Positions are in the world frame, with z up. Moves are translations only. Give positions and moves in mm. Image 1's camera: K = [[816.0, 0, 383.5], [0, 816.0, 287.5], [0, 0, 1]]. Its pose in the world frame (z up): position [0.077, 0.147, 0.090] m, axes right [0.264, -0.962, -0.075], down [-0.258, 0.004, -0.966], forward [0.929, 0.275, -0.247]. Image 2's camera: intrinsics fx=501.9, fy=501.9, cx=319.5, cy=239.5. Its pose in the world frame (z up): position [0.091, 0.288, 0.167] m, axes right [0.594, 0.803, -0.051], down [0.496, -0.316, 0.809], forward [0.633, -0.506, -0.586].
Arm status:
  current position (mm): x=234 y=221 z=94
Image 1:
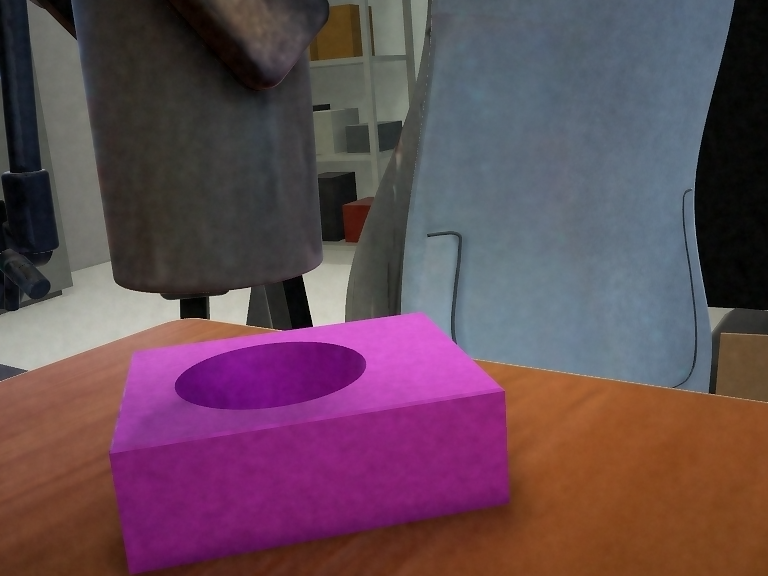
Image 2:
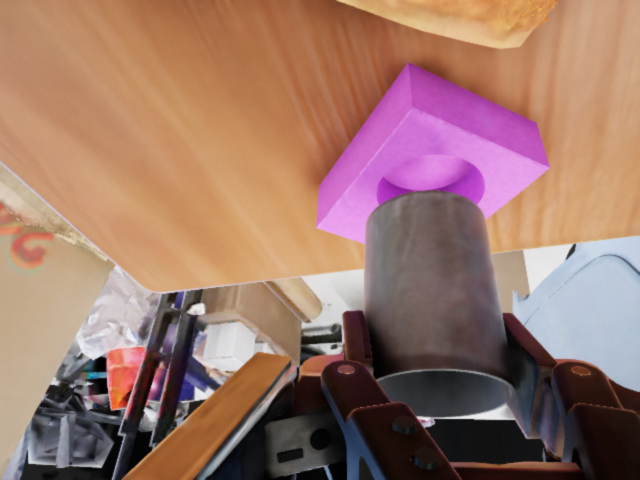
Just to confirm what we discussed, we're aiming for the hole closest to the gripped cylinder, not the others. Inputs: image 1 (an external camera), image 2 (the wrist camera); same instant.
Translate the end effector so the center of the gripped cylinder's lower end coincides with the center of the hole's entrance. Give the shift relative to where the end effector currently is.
x=14 y=-2 z=-28
